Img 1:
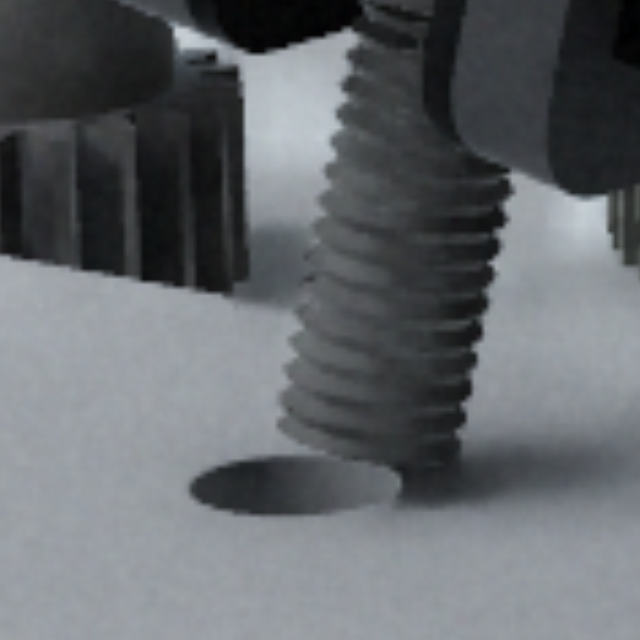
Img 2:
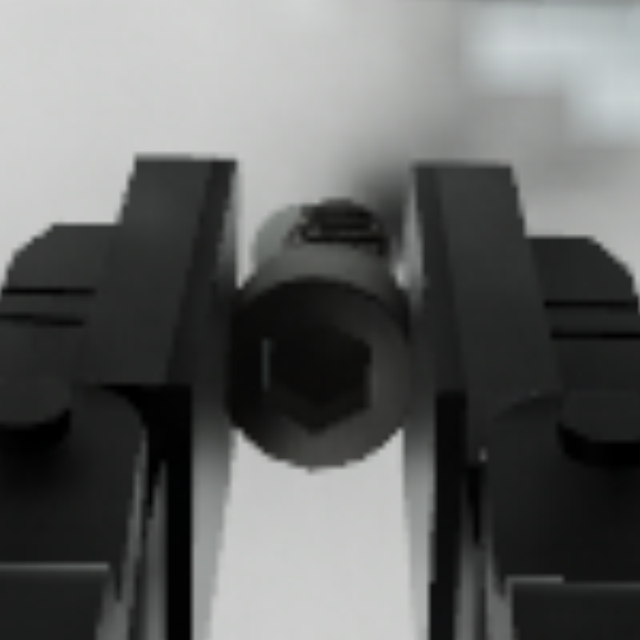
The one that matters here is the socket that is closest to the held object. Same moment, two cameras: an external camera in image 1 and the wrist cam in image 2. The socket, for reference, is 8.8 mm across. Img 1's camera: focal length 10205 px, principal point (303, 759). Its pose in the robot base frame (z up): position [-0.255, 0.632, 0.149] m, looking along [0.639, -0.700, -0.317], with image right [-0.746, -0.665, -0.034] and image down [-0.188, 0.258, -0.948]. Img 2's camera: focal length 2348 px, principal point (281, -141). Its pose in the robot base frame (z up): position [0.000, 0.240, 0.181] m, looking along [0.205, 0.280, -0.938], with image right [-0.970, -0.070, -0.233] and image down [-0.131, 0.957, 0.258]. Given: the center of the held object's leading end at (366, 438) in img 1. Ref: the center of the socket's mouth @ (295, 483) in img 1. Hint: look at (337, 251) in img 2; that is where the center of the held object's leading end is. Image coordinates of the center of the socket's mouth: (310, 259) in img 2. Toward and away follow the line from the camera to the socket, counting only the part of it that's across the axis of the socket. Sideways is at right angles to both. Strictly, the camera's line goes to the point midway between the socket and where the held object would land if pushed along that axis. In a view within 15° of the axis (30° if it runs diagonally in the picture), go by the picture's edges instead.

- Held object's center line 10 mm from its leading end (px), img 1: (410, 217)
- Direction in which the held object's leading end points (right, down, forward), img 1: [-0.19, 0.94, 0.29]
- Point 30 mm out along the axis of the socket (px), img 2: (207, 454)
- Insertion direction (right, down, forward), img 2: [0.23, -0.26, 0.94]
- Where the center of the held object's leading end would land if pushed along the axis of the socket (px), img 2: (342, 240)
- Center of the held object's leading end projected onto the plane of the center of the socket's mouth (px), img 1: (367, 481)
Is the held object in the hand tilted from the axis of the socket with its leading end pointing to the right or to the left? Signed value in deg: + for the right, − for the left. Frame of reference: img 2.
-5
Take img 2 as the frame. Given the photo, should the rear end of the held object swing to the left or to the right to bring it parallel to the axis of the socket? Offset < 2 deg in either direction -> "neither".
Left
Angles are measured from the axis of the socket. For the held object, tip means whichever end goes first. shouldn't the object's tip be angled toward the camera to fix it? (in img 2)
yes
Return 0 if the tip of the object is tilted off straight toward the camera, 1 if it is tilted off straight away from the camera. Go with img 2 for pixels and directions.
1
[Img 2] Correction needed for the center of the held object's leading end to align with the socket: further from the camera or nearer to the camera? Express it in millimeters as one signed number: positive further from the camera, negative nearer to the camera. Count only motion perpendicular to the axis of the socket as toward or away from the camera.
3
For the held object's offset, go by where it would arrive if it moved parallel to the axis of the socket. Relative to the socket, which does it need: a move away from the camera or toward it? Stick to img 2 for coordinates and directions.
away
